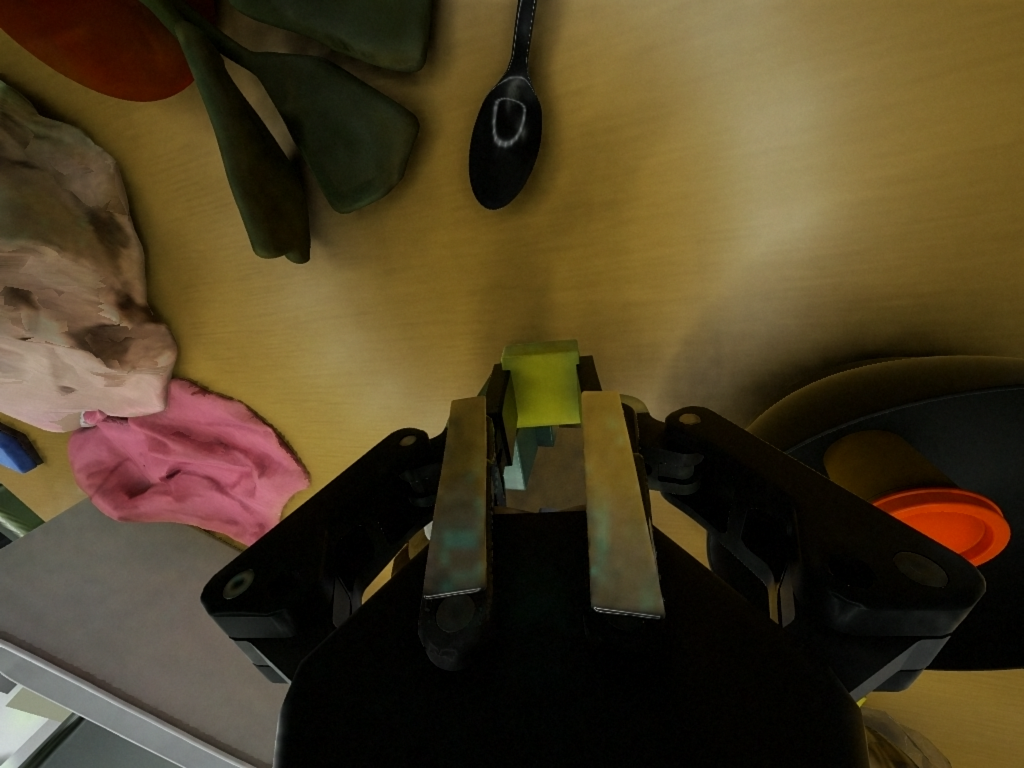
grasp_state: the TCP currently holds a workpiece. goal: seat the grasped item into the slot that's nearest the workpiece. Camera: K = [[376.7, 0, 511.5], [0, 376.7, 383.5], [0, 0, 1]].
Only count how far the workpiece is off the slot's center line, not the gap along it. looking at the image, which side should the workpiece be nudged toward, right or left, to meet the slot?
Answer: right

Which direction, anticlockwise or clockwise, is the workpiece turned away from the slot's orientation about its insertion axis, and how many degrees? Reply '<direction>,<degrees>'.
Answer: anticlockwise,11

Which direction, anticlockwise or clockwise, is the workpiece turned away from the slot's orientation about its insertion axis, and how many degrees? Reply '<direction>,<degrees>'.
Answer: anticlockwise,11

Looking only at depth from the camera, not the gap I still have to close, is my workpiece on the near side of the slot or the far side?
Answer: It's on the far side.

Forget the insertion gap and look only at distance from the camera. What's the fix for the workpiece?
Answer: Move it toward the camera.
